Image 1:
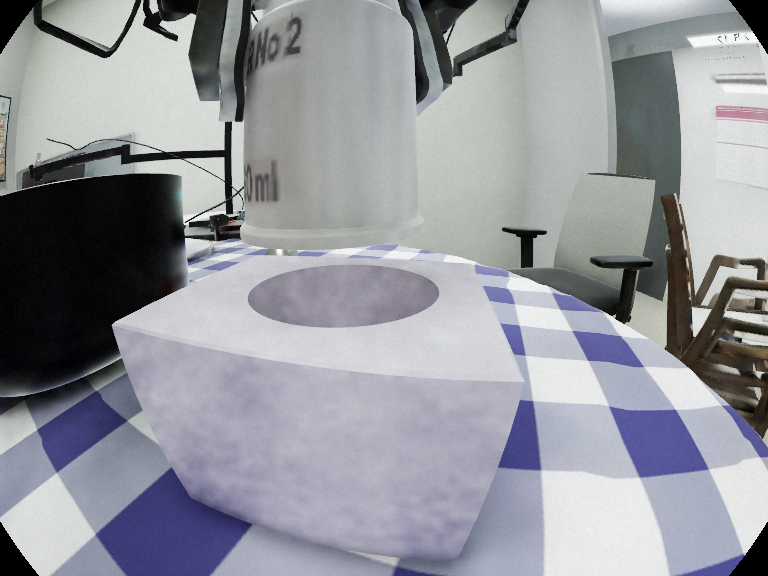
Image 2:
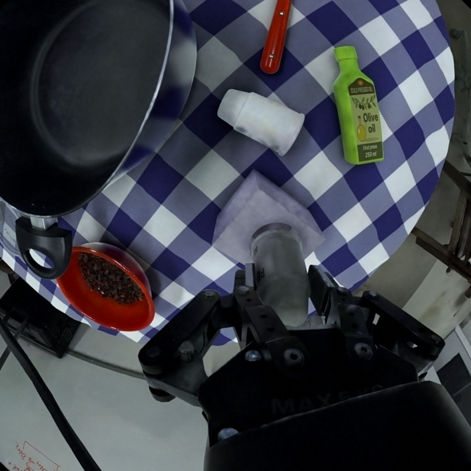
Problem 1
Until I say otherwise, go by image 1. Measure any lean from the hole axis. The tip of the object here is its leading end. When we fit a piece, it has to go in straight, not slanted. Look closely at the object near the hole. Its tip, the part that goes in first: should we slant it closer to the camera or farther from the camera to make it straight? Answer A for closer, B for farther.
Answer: A
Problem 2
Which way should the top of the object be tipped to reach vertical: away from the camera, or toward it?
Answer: away
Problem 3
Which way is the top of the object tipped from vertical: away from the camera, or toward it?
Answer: toward
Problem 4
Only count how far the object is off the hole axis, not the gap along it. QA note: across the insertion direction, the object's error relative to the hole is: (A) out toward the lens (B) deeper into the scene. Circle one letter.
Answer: B
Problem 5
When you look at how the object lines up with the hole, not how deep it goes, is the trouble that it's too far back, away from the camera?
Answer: Yes
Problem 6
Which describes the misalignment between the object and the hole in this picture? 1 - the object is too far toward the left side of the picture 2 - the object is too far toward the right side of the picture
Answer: 1
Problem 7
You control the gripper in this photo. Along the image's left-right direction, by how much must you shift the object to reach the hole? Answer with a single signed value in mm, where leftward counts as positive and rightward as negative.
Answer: -2 mm
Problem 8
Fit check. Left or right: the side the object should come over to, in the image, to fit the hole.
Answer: Right
